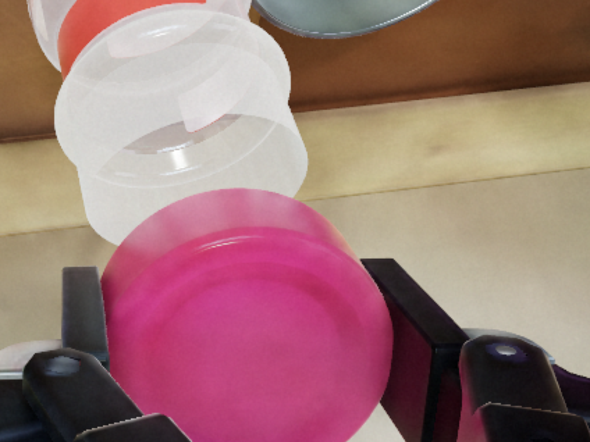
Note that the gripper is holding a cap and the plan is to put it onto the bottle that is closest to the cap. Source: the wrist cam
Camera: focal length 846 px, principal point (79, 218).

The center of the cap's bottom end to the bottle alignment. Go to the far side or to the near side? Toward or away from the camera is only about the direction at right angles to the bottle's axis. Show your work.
Leading end at (228, 313), bottle at (176, 121)
Gap along the axis ≈ 41.1 mm
Pushed straight on, it lands at (181, 152)
Its miss has a component of 31.2 px to the far side
Scale that way ≈ 2.82 px/mm
Offset = 31.2 / 2.82 = 11.1 mm
Final answer: Near side

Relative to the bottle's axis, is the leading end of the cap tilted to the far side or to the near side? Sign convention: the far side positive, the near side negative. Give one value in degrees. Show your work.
If it were straight, the cap would be seen about 64° from end-on
It's seen about 30° from end-on
Its tail end leans 64 - 30 = 34° to the near side, so its leading end points to the far side
Final answer: 34
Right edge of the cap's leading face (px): (361, 275)
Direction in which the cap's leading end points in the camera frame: [-0.01, -0.37, 0.93]
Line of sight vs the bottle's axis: 51°
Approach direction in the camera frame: [-0.15, -0.81, 0.56]
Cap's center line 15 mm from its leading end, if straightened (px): (248, 384)
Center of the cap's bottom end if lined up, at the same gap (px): (224, 287)
